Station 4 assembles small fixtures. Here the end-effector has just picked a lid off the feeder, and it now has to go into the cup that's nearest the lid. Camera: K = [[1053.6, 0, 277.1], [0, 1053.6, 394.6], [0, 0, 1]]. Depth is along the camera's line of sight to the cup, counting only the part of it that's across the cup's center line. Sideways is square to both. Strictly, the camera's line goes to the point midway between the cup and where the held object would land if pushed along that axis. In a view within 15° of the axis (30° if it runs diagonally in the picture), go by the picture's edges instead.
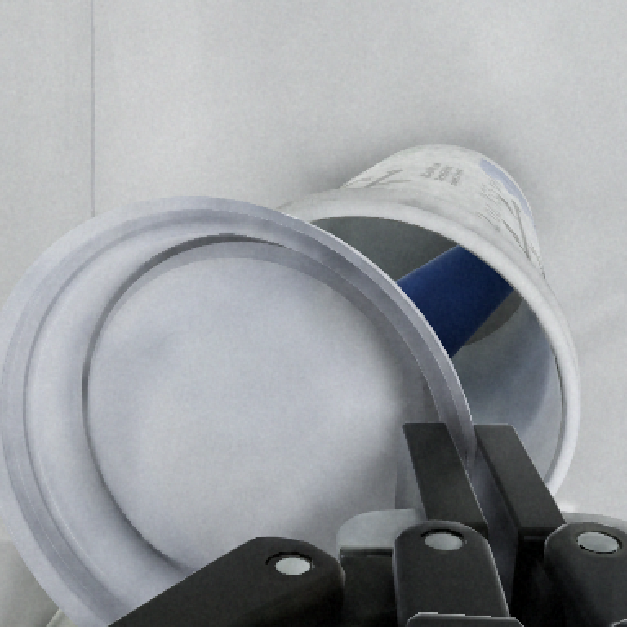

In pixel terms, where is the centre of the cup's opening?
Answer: x=365, y=403
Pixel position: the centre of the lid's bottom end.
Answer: x=253, y=429
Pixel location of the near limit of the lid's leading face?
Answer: x=340, y=259
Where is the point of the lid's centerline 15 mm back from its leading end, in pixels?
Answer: x=221, y=457
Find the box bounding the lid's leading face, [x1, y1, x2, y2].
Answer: [80, 231, 450, 606]
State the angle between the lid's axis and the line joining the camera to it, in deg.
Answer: 30
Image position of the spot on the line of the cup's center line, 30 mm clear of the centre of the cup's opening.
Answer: x=335, y=470
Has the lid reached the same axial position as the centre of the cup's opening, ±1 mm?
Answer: No
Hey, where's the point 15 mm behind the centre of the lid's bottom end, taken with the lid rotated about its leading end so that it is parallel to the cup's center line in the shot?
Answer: x=229, y=467
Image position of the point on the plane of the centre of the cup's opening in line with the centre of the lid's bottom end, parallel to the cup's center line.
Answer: x=301, y=352
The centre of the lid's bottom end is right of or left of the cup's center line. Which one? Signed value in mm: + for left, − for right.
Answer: 17.4
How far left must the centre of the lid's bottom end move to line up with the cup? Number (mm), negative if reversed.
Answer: -17.4
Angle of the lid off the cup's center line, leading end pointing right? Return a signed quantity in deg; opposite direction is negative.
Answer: 7
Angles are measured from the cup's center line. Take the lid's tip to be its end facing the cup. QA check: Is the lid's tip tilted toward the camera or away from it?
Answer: The tip is tilted 4° away from the camera.
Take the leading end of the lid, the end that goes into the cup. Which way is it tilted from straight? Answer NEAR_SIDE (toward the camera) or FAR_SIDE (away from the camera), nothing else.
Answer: FAR_SIDE
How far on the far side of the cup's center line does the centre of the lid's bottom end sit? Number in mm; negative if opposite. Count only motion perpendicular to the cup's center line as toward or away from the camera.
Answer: -3.7
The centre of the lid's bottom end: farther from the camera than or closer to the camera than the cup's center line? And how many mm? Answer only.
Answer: 3.7 mm closer
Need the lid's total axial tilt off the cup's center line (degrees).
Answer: 8
